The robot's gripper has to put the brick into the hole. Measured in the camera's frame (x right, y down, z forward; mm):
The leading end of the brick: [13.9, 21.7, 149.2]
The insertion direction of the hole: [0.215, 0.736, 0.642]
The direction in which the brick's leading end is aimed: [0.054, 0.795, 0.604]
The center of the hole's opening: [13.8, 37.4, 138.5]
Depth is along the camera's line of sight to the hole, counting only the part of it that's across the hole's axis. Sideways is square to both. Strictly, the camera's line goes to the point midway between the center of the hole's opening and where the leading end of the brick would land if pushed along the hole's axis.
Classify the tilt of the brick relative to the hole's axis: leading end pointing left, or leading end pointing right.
Left

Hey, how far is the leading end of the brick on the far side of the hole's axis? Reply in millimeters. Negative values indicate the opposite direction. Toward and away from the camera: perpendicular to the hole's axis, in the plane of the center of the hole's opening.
18

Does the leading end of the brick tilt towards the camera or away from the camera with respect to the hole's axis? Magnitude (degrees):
Towards, 2.7 degrees
